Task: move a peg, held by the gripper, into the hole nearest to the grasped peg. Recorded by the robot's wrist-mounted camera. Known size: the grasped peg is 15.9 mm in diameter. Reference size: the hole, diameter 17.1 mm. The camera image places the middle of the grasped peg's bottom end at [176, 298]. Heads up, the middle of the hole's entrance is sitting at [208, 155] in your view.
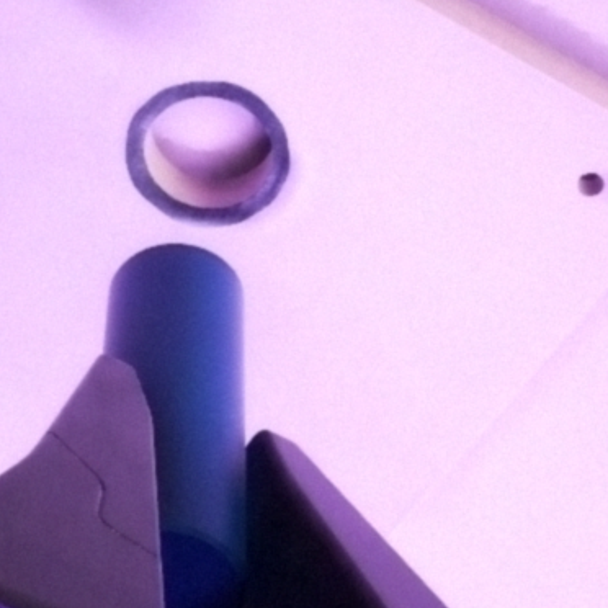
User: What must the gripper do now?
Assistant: Tilt the peg's rear end 5° left, pivoting on its leading end. Move the peg 1 mm right. Then guide it straight in.
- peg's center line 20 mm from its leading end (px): [171, 402]
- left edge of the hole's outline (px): [143, 143]
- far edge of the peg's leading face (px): [166, 352]
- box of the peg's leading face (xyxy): [108, 240, 244, 353]
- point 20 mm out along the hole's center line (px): [193, 234]
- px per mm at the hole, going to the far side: 6.6
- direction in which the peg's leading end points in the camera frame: [0.06, -0.56, 0.83]
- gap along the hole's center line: 35 mm
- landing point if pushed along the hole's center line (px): [203, 151]
